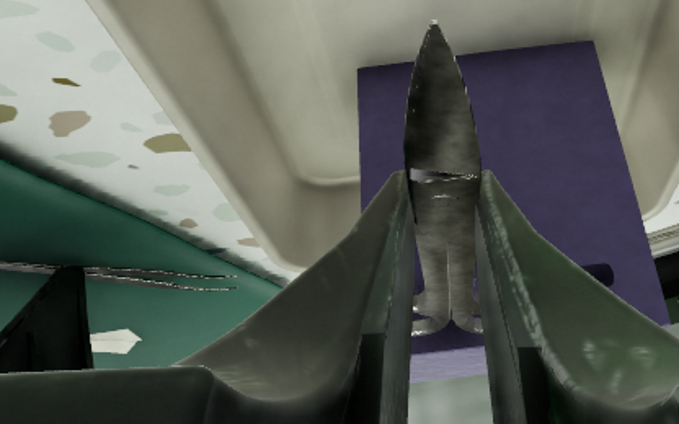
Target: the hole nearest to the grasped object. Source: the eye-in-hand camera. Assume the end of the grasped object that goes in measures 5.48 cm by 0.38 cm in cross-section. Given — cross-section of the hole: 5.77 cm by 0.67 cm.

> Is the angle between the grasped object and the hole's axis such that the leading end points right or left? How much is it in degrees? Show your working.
Leading end at (451,330)
50 mm back along its center line: (448,270)
If it were straight, that would be at (443,271)
The difference has a component of 5.7 px right
At about 4.56 px/mm, that's 5.7 / 4.56 = 1.3 mm
Its rear end leans asin(1.3 / 50) = 1° that way, so its leading end points left
Answer: 1° left

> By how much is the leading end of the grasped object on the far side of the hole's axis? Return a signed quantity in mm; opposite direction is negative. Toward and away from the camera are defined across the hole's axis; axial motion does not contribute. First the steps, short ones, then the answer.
Leading end at (451,330), hole at (514,285)
Gap along the axis ≈ 2.5 mm
Pushed straight in, it lands at (452,332)
Its miss has a component of 47.8 px toward the camera
Scale that way ≈ 3.65 px/mm
Offset = 47.8 / 3.65 = 13.1 mm
Answer: -13.1

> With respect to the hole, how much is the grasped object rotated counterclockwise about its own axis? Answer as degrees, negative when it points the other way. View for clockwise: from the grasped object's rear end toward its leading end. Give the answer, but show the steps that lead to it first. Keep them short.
Across its leading end, its midline runs from (379,331) to (523,329)
Matched to the hole, that would run from (379,338) to (522,322)
So it's rolled about 5° clockwise
Answer: -5
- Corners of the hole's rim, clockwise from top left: (413,285), (610,262), (616,285), (415,309)
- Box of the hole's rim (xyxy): [413, 262, 616, 309]
